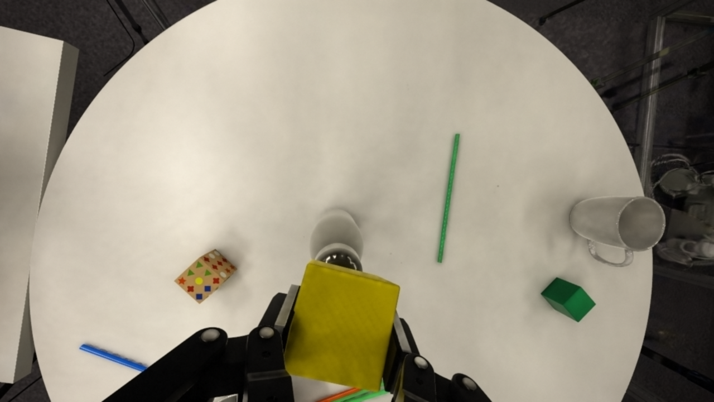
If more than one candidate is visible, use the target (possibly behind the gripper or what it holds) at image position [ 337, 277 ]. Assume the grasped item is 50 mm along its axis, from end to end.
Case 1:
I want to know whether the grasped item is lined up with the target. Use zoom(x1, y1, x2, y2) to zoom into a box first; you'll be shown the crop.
zoom(230, 220, 410, 400)
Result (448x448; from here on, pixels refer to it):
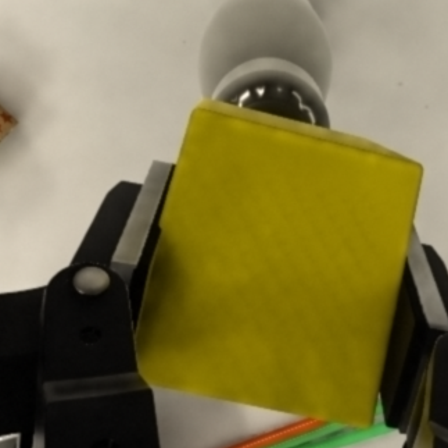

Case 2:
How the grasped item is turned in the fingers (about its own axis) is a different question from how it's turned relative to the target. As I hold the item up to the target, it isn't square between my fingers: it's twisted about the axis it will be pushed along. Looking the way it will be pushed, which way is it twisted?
Clockwise

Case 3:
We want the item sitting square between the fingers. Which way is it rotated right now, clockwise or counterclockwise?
Right now it's rotated clockwise, by 2°.

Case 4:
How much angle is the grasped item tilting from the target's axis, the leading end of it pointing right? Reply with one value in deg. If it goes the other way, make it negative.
-4

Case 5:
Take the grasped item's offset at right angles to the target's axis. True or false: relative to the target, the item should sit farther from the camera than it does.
False

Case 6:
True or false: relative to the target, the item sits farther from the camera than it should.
True

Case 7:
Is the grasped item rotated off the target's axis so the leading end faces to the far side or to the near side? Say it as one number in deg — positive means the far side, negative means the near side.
+14

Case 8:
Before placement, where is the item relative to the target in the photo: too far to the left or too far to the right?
It's too far to the left.

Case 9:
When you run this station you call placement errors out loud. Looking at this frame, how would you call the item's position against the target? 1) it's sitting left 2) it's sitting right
1

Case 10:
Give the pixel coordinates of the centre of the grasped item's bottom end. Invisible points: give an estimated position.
[263, 208]

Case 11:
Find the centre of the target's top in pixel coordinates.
[268, 142]

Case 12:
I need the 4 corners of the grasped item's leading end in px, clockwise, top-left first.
[201, 96], [368, 138], [328, 324], [147, 284]

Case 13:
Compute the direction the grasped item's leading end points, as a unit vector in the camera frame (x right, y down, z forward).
[-0.15, 0.20, 0.97]

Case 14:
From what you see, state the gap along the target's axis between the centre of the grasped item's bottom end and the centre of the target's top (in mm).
30.1

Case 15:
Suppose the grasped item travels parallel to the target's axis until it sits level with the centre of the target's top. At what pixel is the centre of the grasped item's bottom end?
[263, 163]
